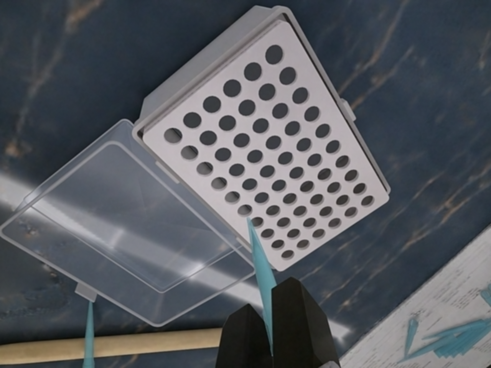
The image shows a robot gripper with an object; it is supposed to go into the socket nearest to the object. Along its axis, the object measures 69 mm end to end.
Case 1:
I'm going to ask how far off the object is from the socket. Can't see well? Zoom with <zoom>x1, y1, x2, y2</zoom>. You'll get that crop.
<zoom>220, 190, 320, 290</zoom>
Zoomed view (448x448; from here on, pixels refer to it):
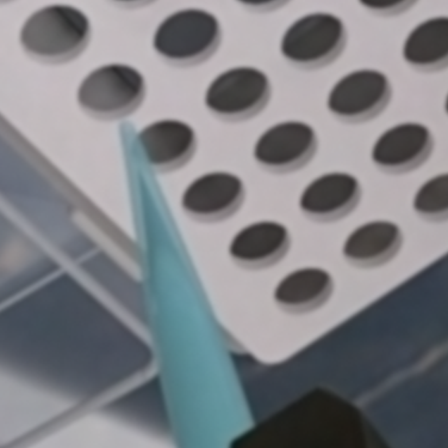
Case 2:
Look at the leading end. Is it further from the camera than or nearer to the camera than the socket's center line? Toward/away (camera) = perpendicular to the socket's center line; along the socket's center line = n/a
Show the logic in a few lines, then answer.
Leading end at [125, 126], socket at [112, 93]
Gap along the axis ≈ 8.6 mm
Pushed straight in, it lands at [110, 80]
Its miss has a component of 12.9 px nearer to the camera
Scale that way ≈ 7.19 px/mm
Offset = 12.9 / 7.19 = 1.8 mm
Answer: nearer
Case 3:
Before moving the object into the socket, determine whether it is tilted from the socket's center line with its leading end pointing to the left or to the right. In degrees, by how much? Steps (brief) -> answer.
Leading end at [125, 126]
30 mm back along its center line: [183, 324]
If it were straight, that would be at [192, 323]
The difference has a component of 8.7 px to the left
At about 11.19 px/mm, that's 8.7 / 11.19 = 0.8 mm
Its rear end leans asin(0.8 / 30) = 2° that way, so its leading end points to the right
Answer: right, 2°
